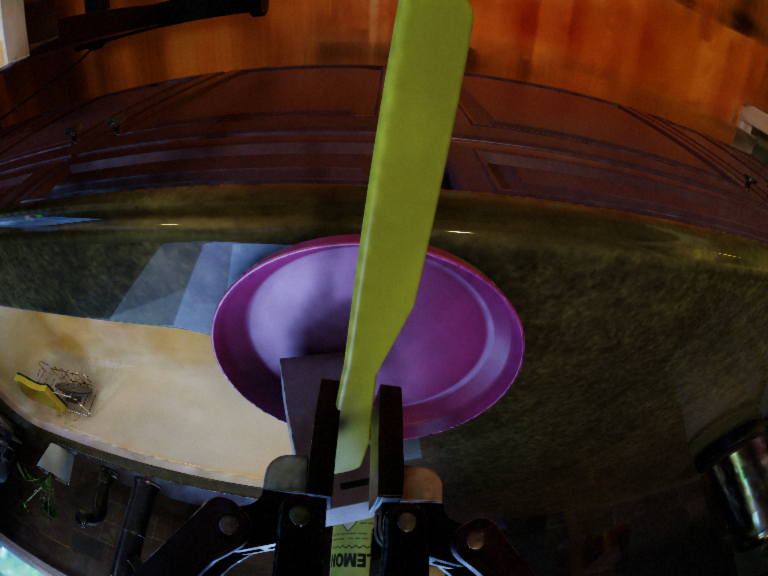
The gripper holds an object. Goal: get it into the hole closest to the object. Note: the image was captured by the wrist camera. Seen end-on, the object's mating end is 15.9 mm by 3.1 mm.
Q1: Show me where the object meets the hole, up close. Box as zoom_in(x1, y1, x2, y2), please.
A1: zoom_in(260, 390, 380, 510)
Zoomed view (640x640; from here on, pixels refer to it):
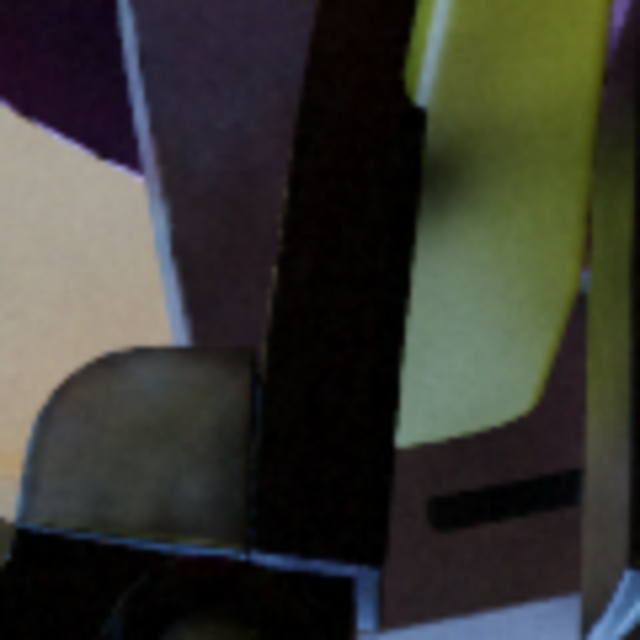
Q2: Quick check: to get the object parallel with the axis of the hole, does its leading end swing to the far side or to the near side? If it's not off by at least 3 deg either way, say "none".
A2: none
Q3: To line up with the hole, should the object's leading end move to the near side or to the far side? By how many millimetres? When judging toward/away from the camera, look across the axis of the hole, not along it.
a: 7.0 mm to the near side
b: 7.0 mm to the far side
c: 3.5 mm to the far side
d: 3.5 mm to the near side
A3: c
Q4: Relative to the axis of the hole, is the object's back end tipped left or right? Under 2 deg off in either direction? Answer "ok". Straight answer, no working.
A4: ok
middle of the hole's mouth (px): [512, 500]
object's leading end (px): [450, 424]
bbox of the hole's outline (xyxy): [422, 465, 601, 534]
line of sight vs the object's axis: 19 deg
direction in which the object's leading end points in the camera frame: [-0.15, 0.73, 0.67]
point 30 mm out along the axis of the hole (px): [550, 391]
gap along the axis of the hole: 25.2 mm
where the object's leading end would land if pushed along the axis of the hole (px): [429, 511]
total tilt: 2 deg
